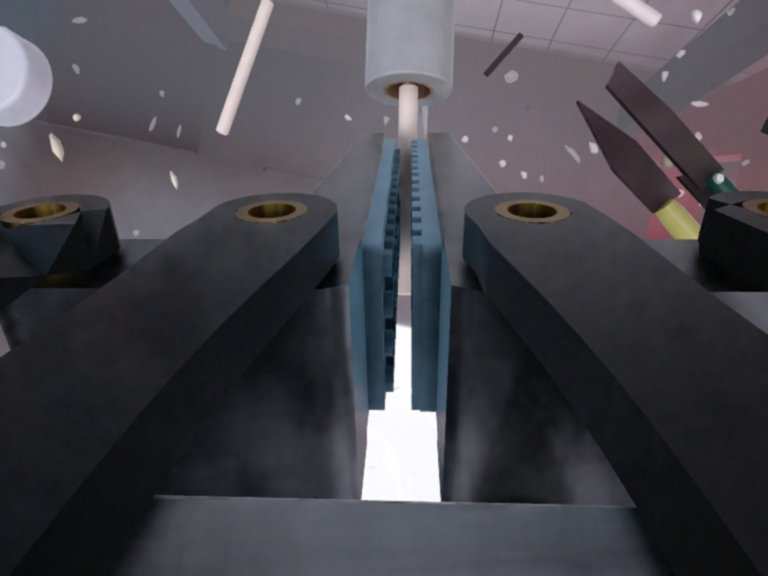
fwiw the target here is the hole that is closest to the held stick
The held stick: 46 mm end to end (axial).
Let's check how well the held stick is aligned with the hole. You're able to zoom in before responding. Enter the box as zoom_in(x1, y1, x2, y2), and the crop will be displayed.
zoom_in(300, 60, 490, 250)
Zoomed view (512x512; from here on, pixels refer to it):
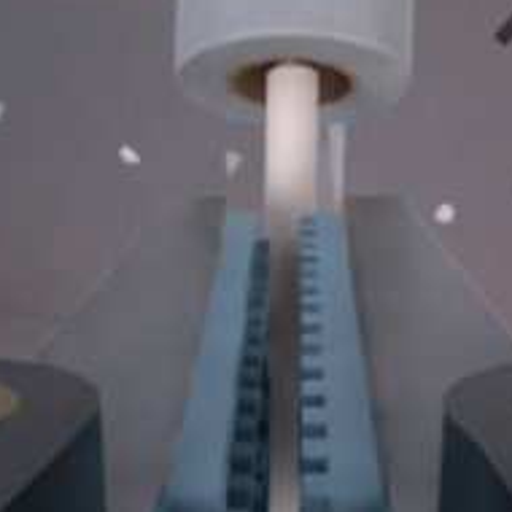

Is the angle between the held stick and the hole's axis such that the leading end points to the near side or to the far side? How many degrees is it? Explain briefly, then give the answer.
If it were straight, the held stick would be seen about 68° from end-on
It's seen about 69° from end-on
Its back end leans 69 - 68 = 1° to the far side, so its leading end points to the near side
Final answer: 1 degree to the near side

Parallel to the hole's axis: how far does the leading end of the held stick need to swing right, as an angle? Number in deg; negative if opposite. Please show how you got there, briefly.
Leading end at [292, 69]
30 mm back along its center line: [286, 437]
If it were straight, that would be at [280, 436]
The difference has a component of 5.8 px right
At about 12.3 px/mm, that's 5.8 / 12.3 = 0.5 mm
Its back end leans asin(0.5 / 30) = 1° that way, so its leading end points left
Final answer: 1

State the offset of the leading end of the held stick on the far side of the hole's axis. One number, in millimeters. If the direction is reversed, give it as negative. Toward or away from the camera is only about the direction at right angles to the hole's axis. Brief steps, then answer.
Leading end at [292, 69], hole at [292, 84]
Gap along the axis ≈ 0.2 mm
Pushed straight in, it lands at [292, 67]
Its miss has a component of 17.1 px to the near side
Scale that way ≈ 4.81 px/mm
Offset = 17.1 / 4.81 = 3.6 mm
Final answer: -3.6

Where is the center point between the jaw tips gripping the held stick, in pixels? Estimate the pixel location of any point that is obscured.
[285, 359]

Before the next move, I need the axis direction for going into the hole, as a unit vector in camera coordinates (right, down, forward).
[0.03, -1.00, 0.02]

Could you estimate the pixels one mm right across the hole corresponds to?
11.9

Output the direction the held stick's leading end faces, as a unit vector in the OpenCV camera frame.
[0.02, -1.00, -0.01]

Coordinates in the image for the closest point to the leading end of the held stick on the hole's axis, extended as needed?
[292, 86]
